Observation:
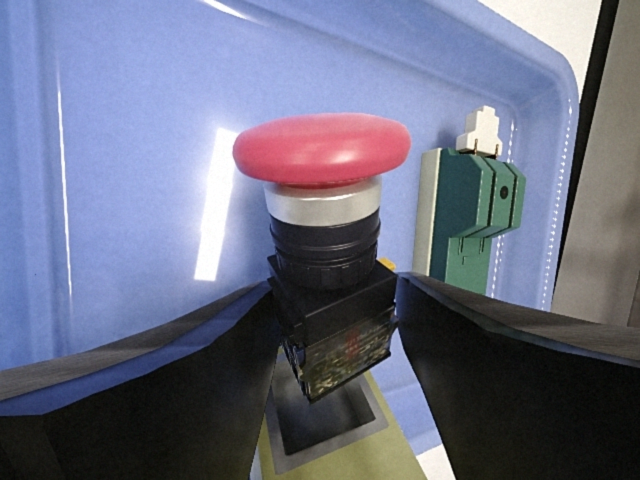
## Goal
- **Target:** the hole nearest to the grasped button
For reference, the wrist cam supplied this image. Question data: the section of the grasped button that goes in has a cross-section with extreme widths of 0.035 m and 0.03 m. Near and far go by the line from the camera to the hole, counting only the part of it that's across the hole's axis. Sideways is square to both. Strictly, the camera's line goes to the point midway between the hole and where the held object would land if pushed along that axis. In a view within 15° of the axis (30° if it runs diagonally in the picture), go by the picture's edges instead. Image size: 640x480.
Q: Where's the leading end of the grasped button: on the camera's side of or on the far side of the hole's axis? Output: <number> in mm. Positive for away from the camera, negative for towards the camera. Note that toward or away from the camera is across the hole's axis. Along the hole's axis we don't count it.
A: +5.3

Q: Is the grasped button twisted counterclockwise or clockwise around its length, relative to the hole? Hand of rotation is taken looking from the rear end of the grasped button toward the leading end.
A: Counterclockwise

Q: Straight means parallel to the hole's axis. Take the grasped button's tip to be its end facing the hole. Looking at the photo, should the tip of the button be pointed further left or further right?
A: It should be pointed further left.

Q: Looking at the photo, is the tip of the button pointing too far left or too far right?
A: It's pointing too far right.

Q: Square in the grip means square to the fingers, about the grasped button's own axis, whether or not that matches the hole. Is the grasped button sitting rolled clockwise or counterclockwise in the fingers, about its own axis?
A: Counterclockwise
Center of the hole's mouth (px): x=319, y=391
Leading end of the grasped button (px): x=331, y=345
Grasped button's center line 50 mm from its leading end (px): x=325, y=233
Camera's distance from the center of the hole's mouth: 11.8 cm
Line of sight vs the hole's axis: 29°
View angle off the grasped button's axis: 36°
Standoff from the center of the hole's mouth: 22.4 mm
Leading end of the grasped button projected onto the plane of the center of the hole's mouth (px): x=319, y=376
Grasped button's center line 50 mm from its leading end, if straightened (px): x=374, y=238
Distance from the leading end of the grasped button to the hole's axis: 5.8 mm
